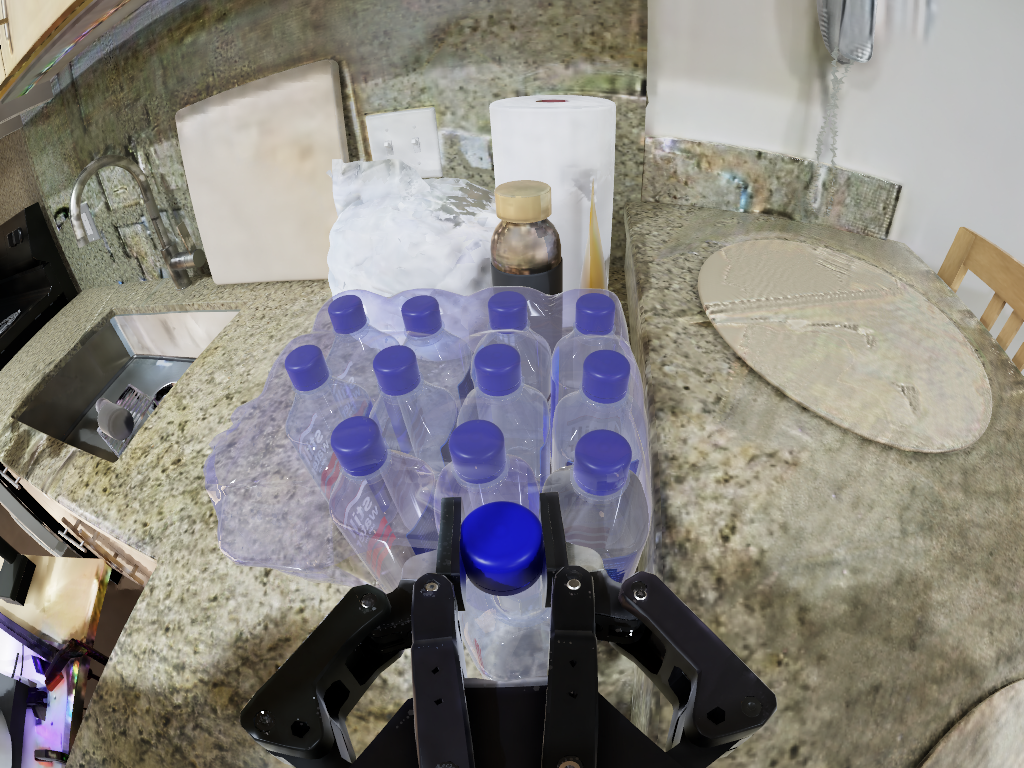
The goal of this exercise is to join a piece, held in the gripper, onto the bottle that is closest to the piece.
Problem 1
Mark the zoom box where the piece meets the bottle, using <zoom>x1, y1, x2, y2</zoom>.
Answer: <zoom>430, 500, 590, 660</zoom>
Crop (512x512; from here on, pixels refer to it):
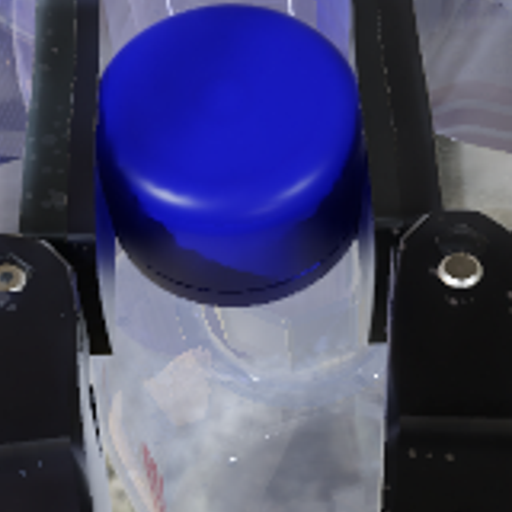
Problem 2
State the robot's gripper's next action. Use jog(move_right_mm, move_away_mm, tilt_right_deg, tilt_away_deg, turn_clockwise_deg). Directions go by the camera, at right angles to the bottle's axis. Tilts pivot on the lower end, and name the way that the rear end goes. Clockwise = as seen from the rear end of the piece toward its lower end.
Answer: jog(5.7, 0.3, 0, -5, 0)
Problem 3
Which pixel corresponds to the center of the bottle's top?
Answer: (291, 240)
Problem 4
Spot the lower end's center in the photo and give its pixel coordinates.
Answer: (237, 196)
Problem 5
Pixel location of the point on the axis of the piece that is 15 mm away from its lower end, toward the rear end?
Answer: (227, 126)
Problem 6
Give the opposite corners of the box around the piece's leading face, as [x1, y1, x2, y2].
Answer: [110, 94, 365, 308]
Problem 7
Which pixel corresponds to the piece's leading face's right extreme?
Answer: (364, 180)
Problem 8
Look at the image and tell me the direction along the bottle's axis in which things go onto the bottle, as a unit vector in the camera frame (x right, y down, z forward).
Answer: [0.05, 0.74, 0.67]
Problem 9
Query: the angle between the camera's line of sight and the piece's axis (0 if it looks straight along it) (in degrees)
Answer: 30.8
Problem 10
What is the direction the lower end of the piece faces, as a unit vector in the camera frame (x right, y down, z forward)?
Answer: [0.06, 0.80, 0.60]
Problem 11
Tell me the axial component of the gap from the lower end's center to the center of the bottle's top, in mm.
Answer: 15.5
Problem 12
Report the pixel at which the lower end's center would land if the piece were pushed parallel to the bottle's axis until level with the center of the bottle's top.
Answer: (246, 249)
